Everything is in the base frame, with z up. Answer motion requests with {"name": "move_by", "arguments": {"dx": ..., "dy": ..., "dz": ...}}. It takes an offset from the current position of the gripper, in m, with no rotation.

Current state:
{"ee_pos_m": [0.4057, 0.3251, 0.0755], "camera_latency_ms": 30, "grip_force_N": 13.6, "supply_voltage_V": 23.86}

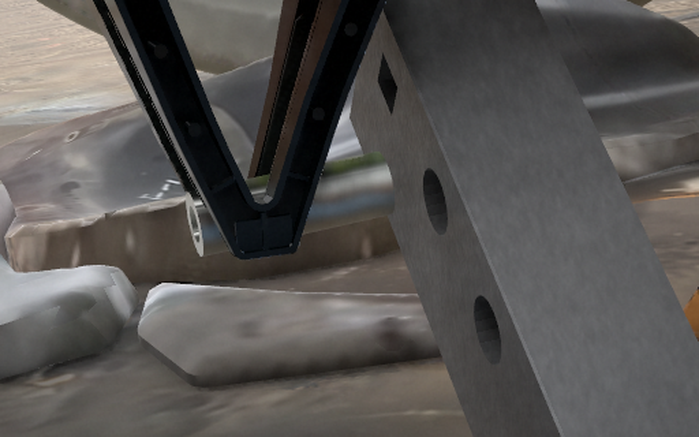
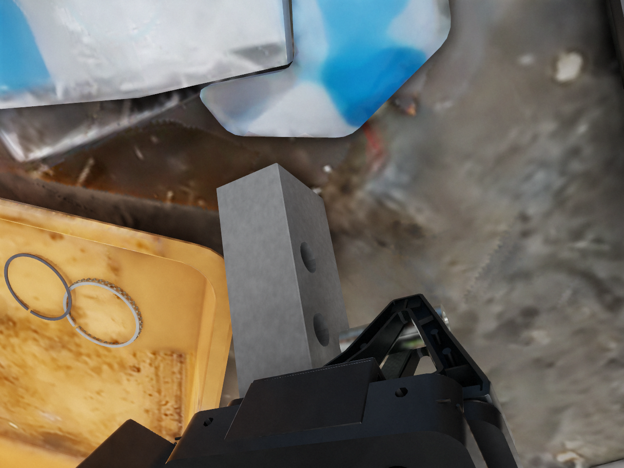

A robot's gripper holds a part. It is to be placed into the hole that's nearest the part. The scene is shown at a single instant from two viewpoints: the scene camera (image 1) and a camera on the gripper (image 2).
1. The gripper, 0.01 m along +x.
{"name": "move_by", "arguments": {"dx": 0.0100, "dy": 0.0000, "dz": 0.0000}}
